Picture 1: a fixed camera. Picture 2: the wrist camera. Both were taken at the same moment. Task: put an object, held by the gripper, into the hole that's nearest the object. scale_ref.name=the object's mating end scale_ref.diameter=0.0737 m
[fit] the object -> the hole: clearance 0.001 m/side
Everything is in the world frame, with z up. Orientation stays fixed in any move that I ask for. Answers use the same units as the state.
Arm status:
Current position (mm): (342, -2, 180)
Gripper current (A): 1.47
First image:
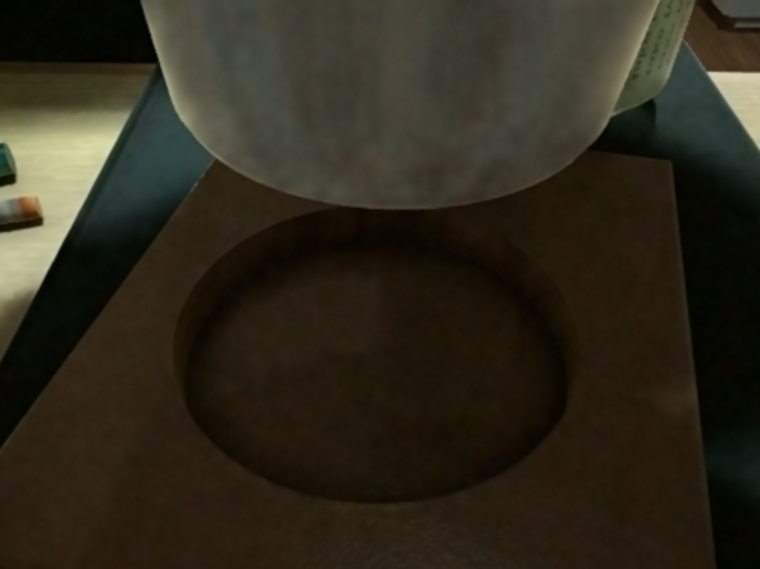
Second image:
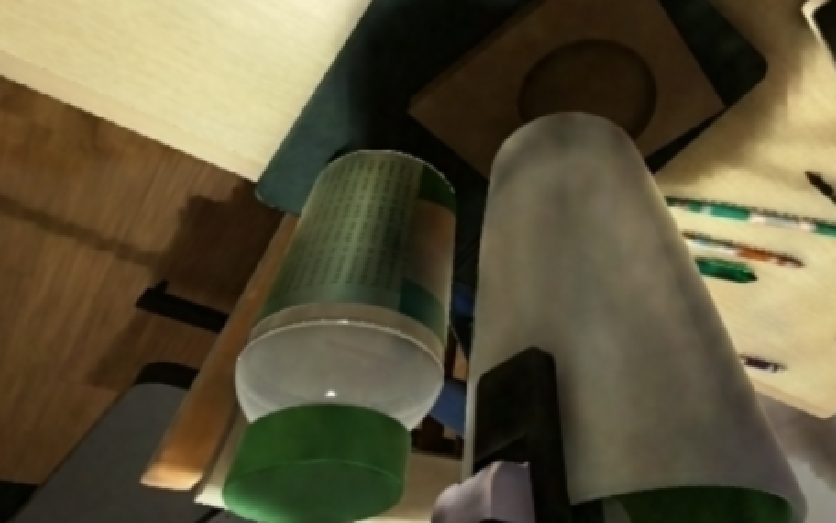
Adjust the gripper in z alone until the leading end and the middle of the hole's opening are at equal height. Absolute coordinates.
(342, -2, 146)
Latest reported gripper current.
1.47 A
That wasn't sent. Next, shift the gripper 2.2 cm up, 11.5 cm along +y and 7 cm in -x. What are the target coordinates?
(272, 113, 202)
